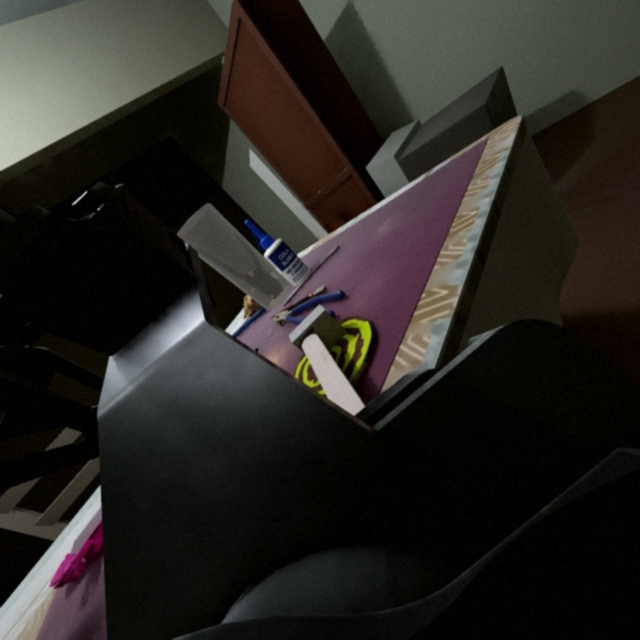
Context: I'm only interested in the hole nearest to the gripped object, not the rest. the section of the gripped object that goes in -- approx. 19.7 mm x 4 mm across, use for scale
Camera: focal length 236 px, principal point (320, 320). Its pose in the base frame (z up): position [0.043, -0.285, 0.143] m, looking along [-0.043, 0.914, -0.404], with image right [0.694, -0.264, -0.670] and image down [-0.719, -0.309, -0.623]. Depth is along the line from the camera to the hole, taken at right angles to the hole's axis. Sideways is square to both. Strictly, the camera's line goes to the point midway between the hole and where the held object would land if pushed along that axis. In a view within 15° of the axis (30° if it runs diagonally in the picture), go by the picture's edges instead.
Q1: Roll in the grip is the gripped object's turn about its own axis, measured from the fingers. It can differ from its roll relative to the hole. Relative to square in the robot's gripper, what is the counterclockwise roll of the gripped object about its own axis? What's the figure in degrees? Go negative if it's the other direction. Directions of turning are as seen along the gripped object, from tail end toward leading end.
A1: 0
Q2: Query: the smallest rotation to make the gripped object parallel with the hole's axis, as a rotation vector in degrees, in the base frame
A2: [-7, 0, 2]
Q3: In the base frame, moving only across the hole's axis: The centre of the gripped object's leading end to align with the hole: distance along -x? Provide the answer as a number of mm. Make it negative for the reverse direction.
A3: -0.9
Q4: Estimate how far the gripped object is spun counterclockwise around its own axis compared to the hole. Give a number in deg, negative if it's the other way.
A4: -5
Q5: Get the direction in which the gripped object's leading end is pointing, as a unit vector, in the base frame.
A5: [0.03, 0.99, 0.12]
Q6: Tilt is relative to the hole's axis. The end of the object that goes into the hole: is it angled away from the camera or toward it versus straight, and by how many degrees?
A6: Toward the camera, 7°
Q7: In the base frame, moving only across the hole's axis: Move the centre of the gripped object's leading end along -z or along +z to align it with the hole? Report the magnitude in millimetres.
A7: 2.2 mm +z
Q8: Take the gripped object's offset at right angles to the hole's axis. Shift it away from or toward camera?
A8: Toward
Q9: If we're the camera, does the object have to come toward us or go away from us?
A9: toward us
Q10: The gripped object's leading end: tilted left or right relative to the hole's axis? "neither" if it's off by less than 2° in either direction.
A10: neither
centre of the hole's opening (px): (306, 335)
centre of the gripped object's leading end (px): (308, 338)
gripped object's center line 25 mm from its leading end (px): (315, 350)
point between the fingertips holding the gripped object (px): (385, 471)
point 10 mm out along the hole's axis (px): (309, 339)
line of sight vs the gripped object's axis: 33°
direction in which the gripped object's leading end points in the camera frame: [-0.32, -0.41, 0.86]
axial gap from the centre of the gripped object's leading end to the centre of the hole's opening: 2.3 mm
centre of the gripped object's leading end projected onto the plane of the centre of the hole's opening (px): (307, 337)
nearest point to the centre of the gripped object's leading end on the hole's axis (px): (307, 336)
